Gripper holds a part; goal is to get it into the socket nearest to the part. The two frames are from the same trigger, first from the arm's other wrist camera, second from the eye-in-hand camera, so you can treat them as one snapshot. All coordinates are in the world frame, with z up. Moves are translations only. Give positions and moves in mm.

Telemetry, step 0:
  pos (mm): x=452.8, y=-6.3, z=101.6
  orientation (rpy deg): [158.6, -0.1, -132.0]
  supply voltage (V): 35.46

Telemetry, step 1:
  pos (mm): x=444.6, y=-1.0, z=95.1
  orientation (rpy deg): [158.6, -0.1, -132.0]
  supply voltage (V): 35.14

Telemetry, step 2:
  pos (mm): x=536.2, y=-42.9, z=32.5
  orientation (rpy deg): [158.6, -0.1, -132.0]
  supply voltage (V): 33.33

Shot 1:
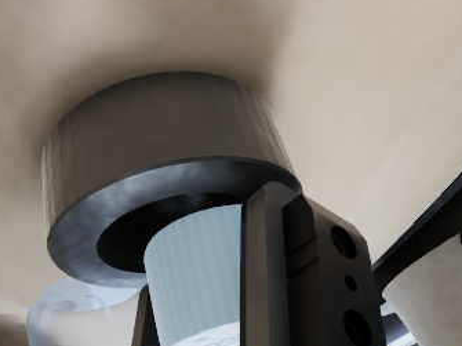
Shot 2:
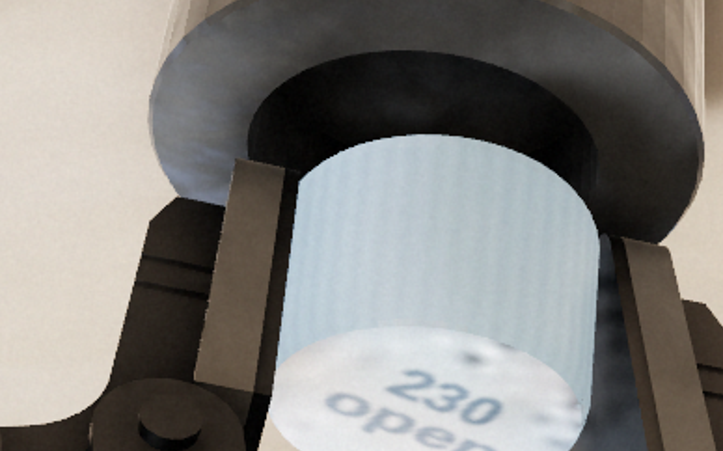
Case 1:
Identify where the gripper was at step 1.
x=444.6, y=-1.0, z=95.1
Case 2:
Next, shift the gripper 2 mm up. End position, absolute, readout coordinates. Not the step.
x=536.2, y=-42.9, z=34.5
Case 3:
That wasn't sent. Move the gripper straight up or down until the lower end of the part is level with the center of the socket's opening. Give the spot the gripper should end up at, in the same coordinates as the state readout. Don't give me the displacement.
x=536.2, y=-42.9, z=29.5
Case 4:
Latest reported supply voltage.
33.33 V
